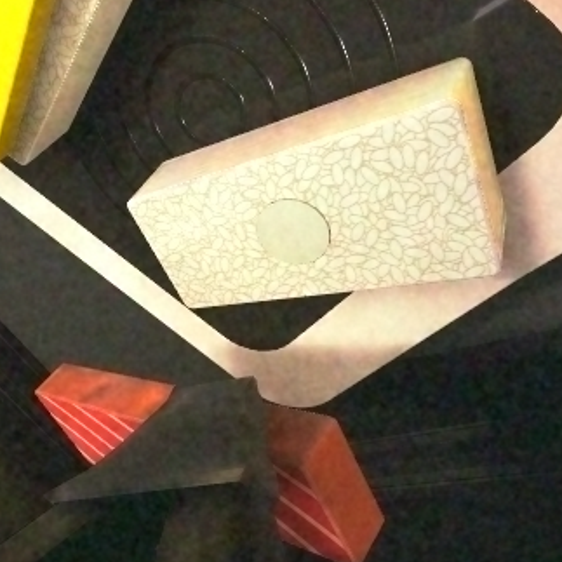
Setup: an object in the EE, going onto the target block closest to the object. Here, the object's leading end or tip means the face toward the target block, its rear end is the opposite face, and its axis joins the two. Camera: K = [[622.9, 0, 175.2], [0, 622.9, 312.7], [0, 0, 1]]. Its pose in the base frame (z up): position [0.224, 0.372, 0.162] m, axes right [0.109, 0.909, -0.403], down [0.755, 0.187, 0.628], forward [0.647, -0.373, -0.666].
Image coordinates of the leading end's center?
[196, 426]

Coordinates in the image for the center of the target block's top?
[292, 235]

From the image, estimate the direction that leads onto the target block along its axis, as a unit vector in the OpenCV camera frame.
[0.40, -0.63, 0.67]

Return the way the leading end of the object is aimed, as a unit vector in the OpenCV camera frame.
[0.59, -0.63, 0.49]

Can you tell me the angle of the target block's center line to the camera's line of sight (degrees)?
37°

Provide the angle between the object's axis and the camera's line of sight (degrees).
67°

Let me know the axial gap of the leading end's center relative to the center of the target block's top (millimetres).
36.4 mm

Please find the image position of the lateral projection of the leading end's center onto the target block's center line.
[233, 351]

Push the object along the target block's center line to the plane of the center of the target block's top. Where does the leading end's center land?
[254, 312]

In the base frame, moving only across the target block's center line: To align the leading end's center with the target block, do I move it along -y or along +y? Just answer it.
+y

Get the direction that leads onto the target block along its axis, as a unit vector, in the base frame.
[0.00, 0.00, -1.00]

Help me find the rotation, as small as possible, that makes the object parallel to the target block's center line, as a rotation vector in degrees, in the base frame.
[-14, -6, 0]

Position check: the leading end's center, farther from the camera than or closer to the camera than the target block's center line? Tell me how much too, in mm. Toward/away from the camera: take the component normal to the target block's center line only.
Farther, 25.3 mm

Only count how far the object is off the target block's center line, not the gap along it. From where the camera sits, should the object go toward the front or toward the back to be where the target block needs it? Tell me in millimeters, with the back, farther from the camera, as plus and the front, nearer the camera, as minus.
-25.3 mm

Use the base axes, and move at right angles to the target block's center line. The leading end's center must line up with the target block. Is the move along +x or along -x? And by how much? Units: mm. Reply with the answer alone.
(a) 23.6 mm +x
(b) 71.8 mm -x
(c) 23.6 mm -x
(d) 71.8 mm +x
c

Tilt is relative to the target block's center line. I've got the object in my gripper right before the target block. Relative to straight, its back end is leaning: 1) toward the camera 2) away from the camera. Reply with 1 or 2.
2

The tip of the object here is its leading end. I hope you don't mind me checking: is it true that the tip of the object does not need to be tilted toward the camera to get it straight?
Yes

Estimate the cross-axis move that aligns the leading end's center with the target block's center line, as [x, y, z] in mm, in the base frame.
[-23.6, 9.2, 0.0]
